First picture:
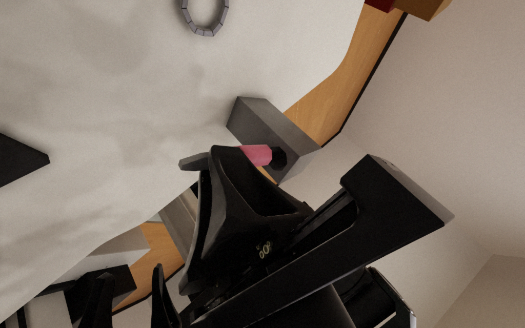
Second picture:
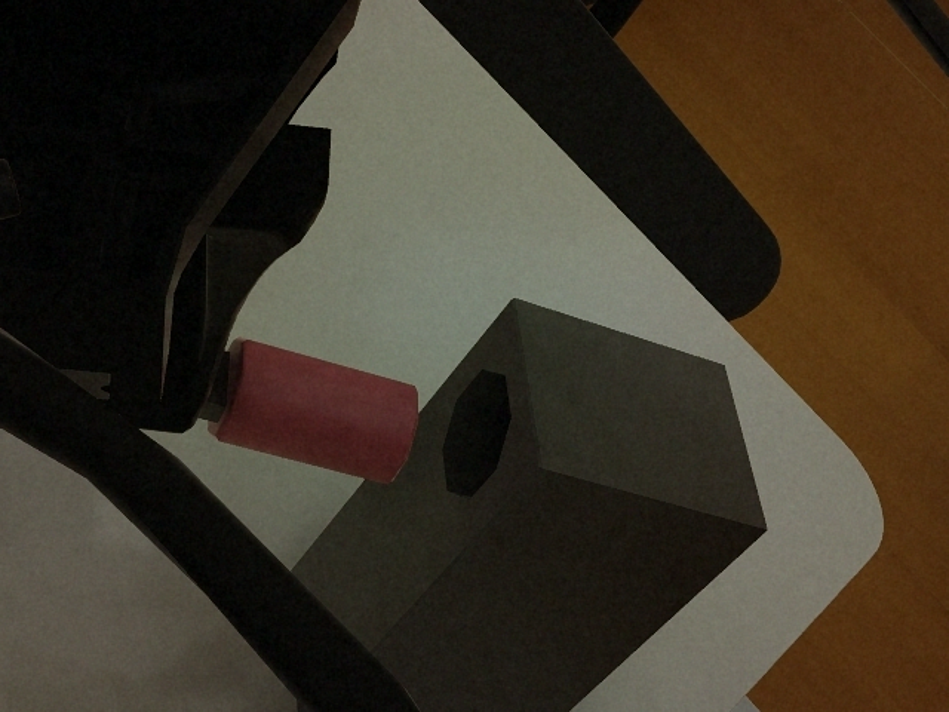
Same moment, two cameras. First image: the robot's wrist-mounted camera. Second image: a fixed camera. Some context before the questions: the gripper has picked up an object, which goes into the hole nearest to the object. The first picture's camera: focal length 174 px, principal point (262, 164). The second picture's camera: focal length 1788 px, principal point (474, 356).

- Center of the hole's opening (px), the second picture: (475, 433)
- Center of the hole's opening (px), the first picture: (276, 158)
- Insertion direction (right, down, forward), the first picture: [0.64, -0.22, 0.74]
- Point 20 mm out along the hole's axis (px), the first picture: (263, 163)
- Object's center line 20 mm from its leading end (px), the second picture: (300, 407)
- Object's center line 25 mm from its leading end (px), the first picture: (245, 156)
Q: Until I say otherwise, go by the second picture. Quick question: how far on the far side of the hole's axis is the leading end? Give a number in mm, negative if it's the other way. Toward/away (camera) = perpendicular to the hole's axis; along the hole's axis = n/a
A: 6.4
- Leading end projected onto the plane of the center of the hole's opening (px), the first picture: (272, 152)
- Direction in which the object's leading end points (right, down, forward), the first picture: [0.66, -0.11, 0.74]
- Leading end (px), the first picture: (264, 154)
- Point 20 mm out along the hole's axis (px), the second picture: (381, 407)
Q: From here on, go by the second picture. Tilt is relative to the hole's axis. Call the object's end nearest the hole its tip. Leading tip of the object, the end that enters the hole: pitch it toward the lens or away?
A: Away
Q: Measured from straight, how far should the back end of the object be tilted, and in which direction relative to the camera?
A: 7°, toward the camera
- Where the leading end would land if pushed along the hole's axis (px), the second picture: (455, 449)
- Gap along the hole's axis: 12.0 mm
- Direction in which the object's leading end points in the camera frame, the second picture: [0.91, 0.26, 0.33]
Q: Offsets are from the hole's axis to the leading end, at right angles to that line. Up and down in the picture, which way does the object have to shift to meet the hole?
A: Up
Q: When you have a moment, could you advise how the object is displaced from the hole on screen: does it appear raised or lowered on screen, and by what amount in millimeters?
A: Lowered, 3.8 mm
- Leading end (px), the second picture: (400, 434)
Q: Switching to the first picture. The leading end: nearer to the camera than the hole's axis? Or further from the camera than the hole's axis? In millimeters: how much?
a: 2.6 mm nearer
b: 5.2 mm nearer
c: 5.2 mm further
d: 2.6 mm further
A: d
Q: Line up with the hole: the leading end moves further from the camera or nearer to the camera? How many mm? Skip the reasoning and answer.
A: 2.6 mm nearer
